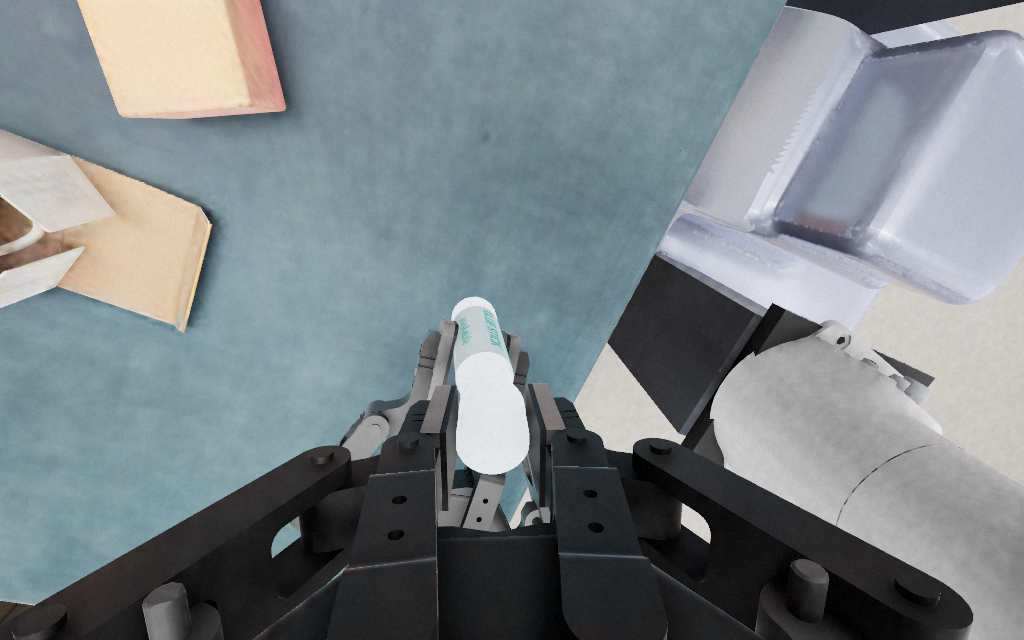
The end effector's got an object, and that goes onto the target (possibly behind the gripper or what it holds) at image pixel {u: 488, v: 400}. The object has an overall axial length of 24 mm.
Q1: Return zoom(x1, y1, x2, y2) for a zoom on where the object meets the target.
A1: zoom(400, 350, 540, 490)
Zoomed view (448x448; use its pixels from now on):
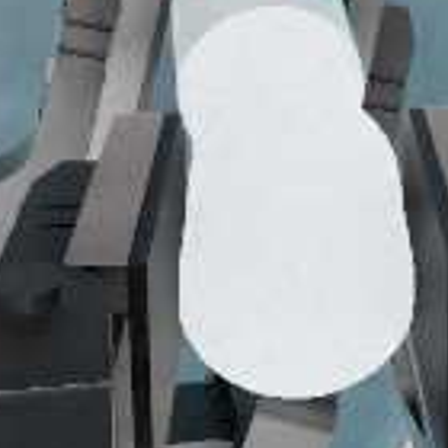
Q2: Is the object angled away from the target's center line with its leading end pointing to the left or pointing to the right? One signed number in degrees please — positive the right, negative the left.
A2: 4.2
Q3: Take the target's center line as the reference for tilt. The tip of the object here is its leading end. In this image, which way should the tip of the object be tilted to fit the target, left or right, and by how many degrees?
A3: Left, 4.2 degrees
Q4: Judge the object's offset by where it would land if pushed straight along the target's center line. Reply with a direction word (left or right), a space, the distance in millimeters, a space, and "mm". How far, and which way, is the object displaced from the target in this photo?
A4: right 0.6 mm
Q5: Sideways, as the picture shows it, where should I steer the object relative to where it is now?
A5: Further left
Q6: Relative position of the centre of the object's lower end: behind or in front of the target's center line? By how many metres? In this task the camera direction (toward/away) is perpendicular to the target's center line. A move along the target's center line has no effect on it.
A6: 0.0019 m behind
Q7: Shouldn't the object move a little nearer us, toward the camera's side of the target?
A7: Yes
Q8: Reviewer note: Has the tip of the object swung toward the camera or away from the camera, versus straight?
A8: The tip has swung 6.5° away from the camera.
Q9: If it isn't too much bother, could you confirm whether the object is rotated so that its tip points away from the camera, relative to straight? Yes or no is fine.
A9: Yes
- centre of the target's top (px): (284, 162)
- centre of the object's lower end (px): (294, 185)
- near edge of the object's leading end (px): (277, 89)
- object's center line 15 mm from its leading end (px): (296, 251)
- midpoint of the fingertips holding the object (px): (295, 226)
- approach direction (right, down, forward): [-0.14, -0.37, 0.92]
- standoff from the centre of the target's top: 0.0019 m
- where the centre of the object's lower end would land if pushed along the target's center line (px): (292, 175)
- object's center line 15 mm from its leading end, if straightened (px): (309, 263)
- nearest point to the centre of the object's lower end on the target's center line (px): (286, 171)
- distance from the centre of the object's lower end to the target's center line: 0.0020 m
